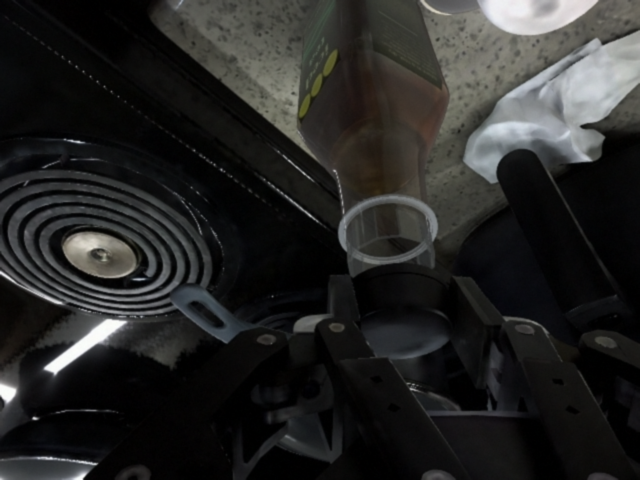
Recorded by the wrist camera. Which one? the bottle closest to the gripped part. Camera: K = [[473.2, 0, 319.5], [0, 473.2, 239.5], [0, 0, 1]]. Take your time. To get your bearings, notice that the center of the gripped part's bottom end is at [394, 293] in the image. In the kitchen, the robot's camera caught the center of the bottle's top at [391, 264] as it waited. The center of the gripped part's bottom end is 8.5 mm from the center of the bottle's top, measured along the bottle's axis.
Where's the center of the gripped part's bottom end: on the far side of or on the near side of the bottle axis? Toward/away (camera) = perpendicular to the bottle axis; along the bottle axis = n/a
far side

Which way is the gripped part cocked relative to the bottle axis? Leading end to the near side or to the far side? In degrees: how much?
1.5° to the near side

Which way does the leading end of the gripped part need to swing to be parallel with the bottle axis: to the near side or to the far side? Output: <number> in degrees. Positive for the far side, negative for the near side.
+1.5

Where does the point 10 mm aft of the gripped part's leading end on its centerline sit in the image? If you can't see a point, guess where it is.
[397, 316]

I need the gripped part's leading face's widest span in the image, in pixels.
105

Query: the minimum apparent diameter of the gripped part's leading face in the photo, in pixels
58

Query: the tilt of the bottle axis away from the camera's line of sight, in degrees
51.0

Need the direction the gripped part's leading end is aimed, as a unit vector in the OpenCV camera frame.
[-0.01, -0.75, 0.66]

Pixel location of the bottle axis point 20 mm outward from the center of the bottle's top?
[397, 309]

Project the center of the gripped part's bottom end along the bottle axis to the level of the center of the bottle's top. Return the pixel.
[392, 275]
